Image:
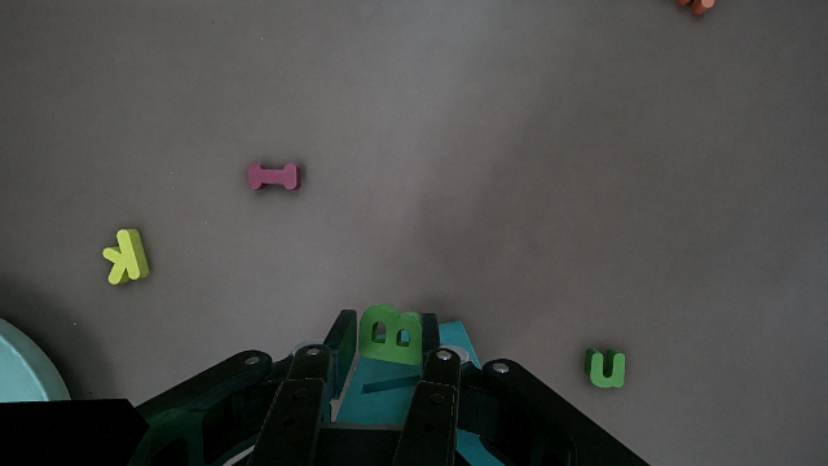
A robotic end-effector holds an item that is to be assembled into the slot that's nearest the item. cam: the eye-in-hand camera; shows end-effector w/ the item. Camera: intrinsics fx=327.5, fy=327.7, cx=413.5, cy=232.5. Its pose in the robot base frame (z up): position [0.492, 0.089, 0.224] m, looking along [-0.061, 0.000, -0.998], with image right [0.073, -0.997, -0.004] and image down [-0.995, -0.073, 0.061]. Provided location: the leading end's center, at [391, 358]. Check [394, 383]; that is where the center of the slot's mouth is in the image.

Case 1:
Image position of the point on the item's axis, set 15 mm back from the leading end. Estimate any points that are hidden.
[393, 326]

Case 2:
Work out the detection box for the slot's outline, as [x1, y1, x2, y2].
[360, 373, 428, 394]

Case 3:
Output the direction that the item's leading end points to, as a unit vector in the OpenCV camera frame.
[-0.07, 1.00, -0.03]

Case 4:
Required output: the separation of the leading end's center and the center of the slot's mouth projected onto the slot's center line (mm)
13.2

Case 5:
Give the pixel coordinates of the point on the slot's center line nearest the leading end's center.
[389, 357]

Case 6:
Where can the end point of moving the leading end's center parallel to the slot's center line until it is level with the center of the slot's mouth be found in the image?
[396, 385]

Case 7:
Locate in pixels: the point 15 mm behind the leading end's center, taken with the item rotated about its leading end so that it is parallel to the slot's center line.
[385, 328]

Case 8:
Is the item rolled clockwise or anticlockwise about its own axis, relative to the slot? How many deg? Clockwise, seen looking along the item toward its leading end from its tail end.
13 degrees clockwise

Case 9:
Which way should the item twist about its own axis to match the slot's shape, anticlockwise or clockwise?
anticlockwise

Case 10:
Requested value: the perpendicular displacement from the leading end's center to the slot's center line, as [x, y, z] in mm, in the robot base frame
[-0.2, 0.8, -1.6]

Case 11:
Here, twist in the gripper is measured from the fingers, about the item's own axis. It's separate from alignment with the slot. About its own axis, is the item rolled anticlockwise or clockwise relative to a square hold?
clockwise

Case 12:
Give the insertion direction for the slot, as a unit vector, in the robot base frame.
[-0.97, -0.25, 0.00]

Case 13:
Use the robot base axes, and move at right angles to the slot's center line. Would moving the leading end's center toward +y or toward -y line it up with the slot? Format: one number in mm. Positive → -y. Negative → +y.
-0.8
